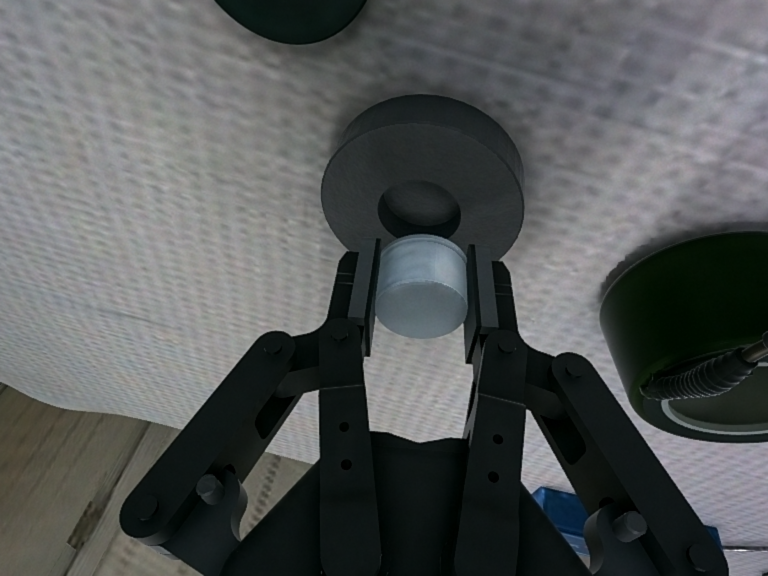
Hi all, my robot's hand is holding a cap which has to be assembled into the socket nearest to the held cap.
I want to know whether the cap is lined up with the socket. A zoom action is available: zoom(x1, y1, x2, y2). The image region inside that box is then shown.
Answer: zoom(290, 120, 540, 370)
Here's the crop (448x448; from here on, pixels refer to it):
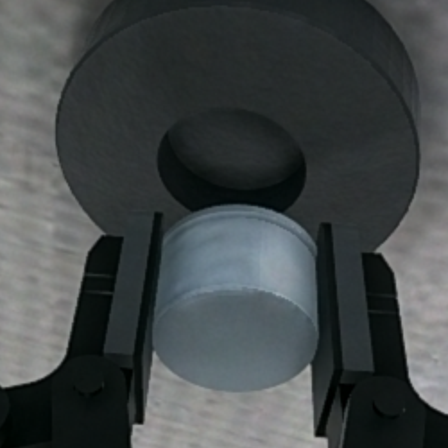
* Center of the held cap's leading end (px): (236, 265)
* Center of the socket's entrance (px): (230, 169)
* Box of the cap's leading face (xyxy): [155, 203, 319, 318]
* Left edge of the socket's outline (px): (156, 155)
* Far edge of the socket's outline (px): (220, 222)
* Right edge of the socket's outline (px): (304, 184)
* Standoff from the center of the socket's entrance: 30.0 mm
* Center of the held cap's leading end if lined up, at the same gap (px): (209, 263)
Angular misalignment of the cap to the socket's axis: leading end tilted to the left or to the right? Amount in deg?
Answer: Left, 6°
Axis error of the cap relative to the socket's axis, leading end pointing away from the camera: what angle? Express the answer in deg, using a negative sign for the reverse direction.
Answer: 2
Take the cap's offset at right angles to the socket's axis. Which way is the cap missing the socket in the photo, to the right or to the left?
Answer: It's missing it to the right.
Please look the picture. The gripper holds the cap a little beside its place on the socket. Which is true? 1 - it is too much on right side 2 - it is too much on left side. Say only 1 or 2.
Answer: 1
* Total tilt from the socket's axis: 7°
